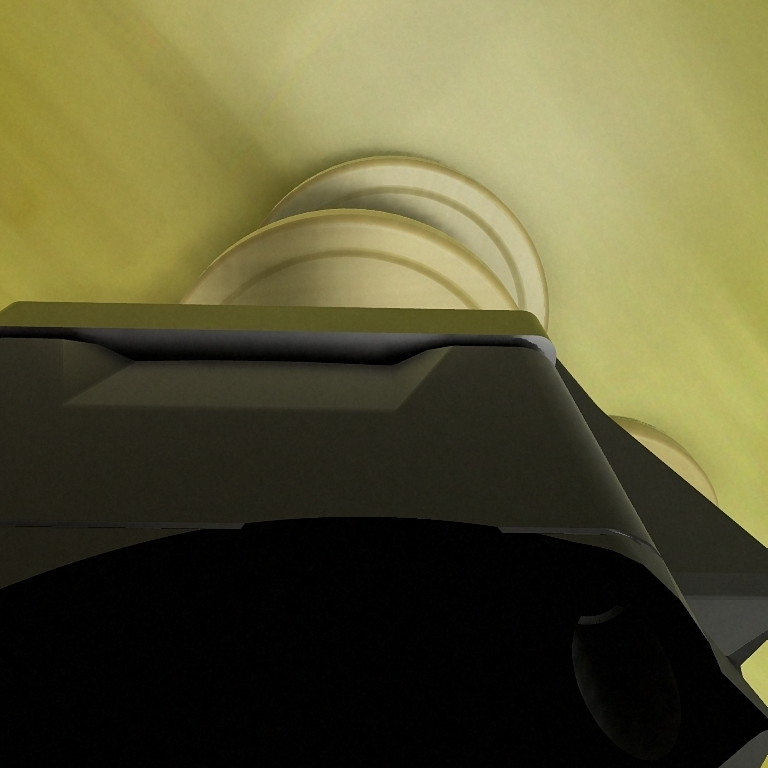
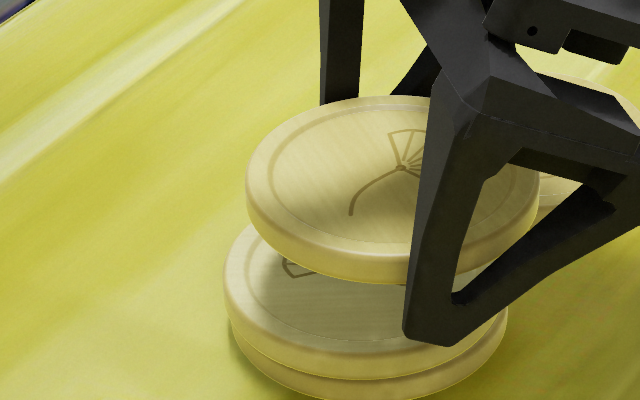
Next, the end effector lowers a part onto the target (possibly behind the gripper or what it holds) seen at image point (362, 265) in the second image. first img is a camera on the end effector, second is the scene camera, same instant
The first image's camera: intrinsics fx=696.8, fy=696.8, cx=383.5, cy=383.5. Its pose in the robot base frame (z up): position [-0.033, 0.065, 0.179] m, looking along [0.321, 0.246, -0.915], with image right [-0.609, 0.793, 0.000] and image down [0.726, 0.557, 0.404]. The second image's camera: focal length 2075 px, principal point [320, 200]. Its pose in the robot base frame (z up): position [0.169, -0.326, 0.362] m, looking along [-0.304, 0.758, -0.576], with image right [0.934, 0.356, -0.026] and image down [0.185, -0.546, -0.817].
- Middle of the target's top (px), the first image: [390, 325]
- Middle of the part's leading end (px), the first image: [351, 392]
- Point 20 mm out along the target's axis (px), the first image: [391, 355]
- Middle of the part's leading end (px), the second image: [392, 199]
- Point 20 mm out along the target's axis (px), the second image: [361, 206]
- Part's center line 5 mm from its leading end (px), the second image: [391, 184]
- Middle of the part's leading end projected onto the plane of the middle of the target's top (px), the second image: [392, 279]
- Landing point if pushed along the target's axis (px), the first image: [355, 347]

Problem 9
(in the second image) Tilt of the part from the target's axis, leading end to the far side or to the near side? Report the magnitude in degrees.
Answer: 1° to the near side

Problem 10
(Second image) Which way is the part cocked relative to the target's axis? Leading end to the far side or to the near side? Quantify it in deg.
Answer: 1° to the near side

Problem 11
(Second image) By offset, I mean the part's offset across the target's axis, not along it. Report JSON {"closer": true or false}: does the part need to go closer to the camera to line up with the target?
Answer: {"closer": false}

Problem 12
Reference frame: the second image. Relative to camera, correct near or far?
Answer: Far
